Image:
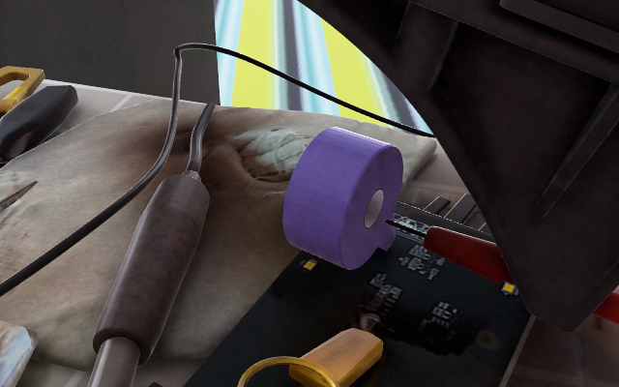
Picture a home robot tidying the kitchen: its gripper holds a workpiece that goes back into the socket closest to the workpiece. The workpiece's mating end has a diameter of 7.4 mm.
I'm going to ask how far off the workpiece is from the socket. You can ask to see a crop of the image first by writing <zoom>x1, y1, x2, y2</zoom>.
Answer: <zoom>360, 150, 490, 280</zoom>
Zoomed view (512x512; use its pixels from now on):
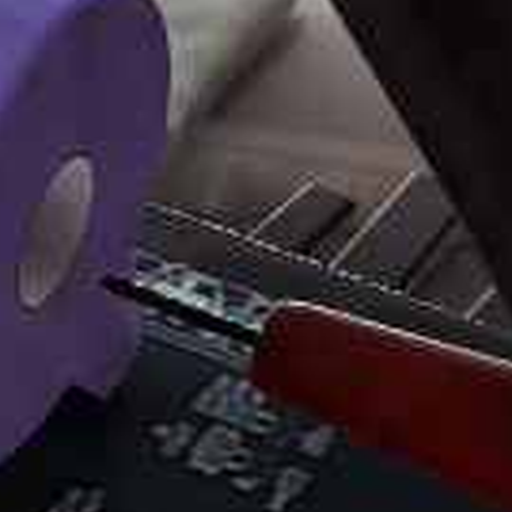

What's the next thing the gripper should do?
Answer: Tilt the workpiece's back end 9 degrees to the near side, pivoting on its leading end. Move the workpiece 2 mm toward the top of the picture and 5 mm to the near side. Then slide it straight in.

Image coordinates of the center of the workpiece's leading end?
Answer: (92, 276)

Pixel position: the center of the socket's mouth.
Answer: (56, 231)

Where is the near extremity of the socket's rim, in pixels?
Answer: (30, 221)

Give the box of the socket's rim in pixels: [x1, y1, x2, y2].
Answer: [18, 156, 93, 306]

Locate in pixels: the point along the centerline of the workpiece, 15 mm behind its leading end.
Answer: (285, 350)

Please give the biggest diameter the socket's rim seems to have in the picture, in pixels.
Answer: 158 px

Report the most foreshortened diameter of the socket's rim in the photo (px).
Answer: 53 px

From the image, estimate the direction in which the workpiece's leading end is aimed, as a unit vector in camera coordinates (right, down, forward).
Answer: [-0.89, -0.34, 0.29]

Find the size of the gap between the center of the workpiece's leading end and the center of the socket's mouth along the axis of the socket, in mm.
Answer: 2 mm

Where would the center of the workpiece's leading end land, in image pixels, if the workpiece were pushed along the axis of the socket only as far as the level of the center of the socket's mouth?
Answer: (69, 267)

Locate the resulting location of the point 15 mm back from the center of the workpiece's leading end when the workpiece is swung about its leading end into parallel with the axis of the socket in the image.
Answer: (280, 349)

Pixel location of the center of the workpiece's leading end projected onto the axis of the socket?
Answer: (80, 240)
